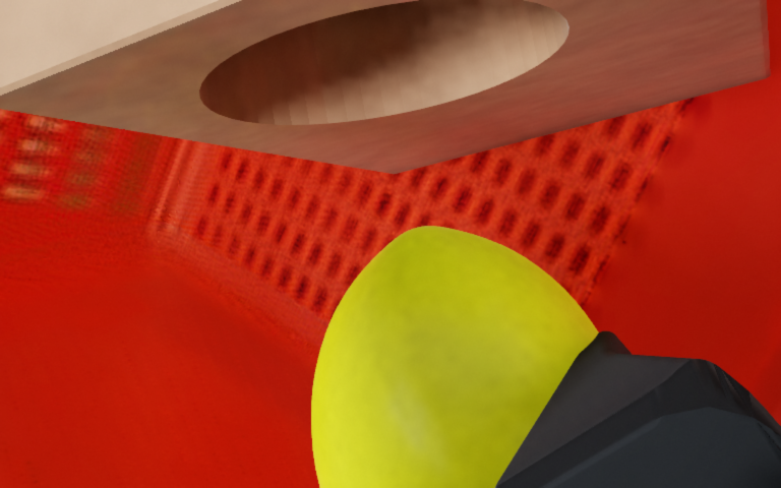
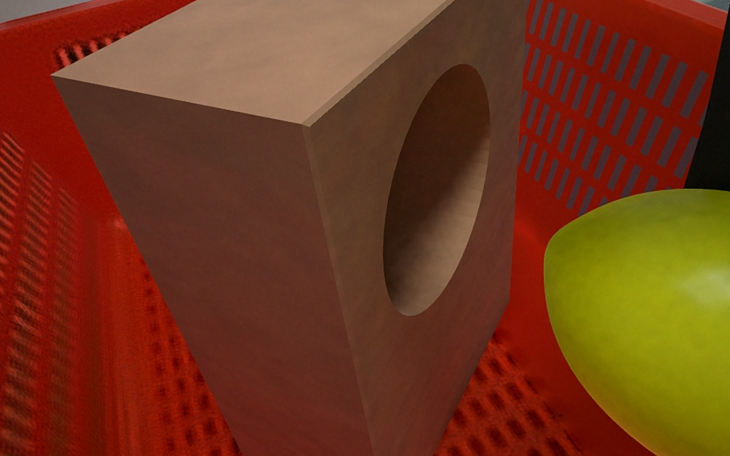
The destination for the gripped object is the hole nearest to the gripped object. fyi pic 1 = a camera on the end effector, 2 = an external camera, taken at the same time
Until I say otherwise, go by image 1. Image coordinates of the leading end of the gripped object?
(416, 228)

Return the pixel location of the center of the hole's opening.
(385, 73)

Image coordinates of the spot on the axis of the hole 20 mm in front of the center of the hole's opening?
(407, 196)

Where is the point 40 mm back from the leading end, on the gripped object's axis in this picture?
(474, 448)

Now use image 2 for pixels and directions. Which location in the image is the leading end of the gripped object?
(549, 241)

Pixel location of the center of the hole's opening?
(444, 194)

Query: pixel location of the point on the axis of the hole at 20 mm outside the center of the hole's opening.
(531, 214)

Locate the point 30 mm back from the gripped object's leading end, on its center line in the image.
(688, 314)

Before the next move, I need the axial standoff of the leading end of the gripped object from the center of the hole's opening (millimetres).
25 mm

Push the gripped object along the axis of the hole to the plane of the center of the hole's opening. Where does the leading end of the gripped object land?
(442, 214)

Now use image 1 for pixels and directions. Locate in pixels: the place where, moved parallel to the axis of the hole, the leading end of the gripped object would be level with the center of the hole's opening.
(389, 81)

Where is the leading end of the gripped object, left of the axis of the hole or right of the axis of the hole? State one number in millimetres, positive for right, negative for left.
0

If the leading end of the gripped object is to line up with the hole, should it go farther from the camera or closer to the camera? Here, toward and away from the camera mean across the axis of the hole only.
Closer

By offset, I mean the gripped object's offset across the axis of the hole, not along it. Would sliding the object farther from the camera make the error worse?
Yes

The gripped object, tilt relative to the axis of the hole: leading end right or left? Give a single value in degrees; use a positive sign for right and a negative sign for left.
-4

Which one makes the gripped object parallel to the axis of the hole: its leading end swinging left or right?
Right

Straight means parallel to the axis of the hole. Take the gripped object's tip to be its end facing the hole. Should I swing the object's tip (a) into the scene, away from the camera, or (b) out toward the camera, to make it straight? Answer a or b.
a

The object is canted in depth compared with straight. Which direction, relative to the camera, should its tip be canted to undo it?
Away from the camera

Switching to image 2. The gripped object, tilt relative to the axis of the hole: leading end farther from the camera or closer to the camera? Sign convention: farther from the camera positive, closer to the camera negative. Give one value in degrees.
-10
